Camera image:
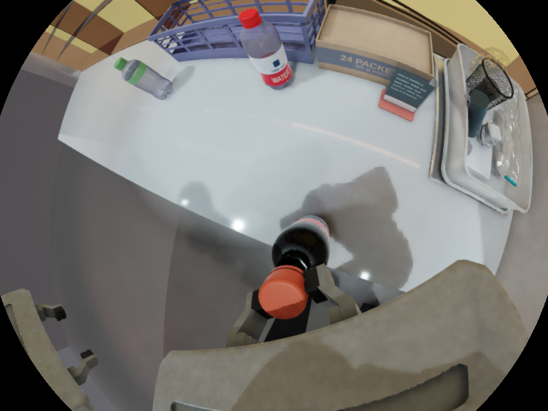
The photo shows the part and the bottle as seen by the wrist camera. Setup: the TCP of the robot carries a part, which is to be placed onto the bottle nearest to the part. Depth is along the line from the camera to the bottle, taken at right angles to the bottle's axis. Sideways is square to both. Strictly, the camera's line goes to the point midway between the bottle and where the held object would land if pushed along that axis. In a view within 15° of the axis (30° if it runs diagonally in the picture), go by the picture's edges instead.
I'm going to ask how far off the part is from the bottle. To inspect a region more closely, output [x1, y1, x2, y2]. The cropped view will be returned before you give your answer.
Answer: [260, 210, 360, 310]
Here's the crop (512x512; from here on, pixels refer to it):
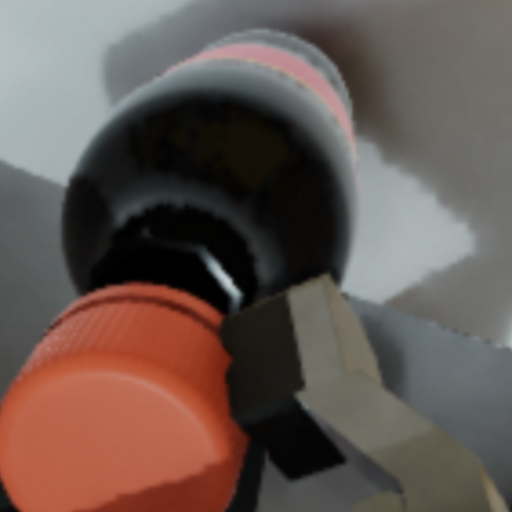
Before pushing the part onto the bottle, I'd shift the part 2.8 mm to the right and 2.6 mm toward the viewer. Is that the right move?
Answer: No. That move goes the wrong way. Swing the part's rear end 3 degrees toward the viewer, pivoting on its leading end. Move the part 2.8 mm to the left and 2.6 mm toward the viewer. Then push it straight on.
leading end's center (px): (146, 387)
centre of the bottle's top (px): (161, 312)
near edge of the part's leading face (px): (193, 294)
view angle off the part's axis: 29 degrees
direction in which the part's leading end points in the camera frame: [0.27, -0.07, 0.96]
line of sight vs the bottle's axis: 21 degrees
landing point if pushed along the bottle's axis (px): (171, 334)
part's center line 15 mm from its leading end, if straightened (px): (122, 434)
